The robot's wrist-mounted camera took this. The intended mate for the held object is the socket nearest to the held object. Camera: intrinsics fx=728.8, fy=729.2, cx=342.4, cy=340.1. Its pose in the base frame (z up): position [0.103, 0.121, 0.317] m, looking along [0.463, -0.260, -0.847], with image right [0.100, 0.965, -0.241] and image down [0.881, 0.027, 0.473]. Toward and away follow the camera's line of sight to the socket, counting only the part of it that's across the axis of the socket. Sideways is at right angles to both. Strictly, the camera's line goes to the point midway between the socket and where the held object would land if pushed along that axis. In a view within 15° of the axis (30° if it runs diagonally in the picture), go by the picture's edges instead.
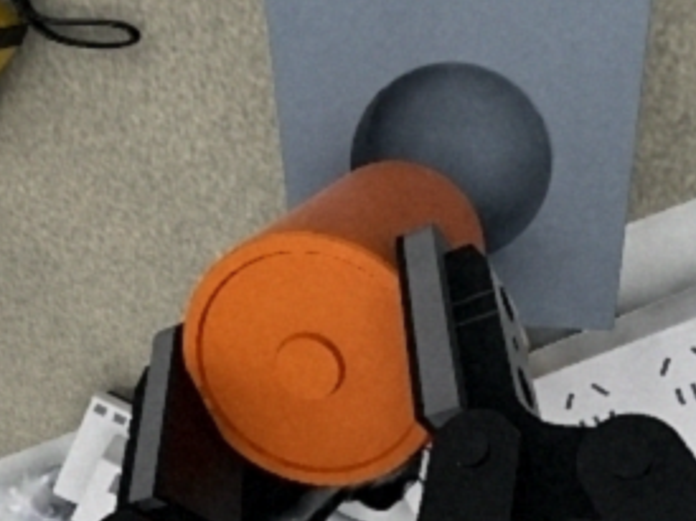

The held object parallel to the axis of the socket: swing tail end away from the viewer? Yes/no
Yes

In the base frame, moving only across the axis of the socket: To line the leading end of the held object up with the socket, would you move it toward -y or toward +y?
+y

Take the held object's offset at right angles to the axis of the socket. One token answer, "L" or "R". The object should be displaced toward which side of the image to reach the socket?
R

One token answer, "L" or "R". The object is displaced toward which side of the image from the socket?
L

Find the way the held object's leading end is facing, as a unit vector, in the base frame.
[0.12, 0.00, -0.99]

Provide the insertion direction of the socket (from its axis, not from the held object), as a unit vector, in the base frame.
[0.00, 0.00, -1.00]

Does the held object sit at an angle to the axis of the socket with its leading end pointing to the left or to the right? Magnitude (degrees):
Right, 3°

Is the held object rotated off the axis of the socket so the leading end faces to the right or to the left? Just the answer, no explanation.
Right

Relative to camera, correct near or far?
Near

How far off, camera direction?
25 mm too far from the camera.
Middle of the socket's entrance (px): (447, 168)
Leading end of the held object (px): (394, 250)
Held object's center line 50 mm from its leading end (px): (350, 310)
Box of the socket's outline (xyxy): [351, 63, 550, 261]
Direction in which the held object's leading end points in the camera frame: [0.25, -0.37, 0.89]
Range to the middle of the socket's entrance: 19.9 cm
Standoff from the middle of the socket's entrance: 6 mm
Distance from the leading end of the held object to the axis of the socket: 25 mm
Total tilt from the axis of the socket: 7°
